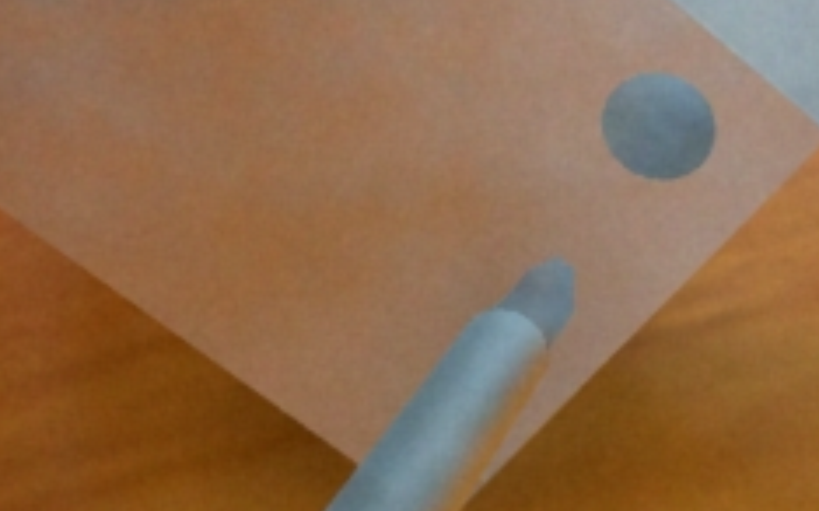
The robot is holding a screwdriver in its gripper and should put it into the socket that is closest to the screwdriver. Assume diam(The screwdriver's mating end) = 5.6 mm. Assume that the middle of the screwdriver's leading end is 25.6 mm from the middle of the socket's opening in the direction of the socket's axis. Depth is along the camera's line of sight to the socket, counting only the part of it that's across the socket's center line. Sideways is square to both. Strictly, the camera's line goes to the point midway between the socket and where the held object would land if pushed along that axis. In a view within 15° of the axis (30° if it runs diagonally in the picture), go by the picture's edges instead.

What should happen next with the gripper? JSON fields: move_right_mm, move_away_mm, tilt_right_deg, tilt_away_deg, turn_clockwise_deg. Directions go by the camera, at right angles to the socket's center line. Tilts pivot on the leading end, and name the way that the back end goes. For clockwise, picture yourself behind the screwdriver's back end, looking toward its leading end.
{"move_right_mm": 2.4, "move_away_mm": -0.4, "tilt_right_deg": 5, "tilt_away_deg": 4, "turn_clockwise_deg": 0}
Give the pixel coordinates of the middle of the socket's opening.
[658, 127]
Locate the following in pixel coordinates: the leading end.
[562, 267]
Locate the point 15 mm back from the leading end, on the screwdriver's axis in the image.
[494, 365]
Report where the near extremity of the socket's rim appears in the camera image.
[680, 77]
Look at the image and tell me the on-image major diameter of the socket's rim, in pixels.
117
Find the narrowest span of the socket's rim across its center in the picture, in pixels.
105
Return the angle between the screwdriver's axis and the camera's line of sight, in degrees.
28
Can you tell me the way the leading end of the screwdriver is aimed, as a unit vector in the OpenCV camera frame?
[0.20, -0.43, 0.88]
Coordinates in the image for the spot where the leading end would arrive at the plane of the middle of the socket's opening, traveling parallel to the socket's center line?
[630, 119]
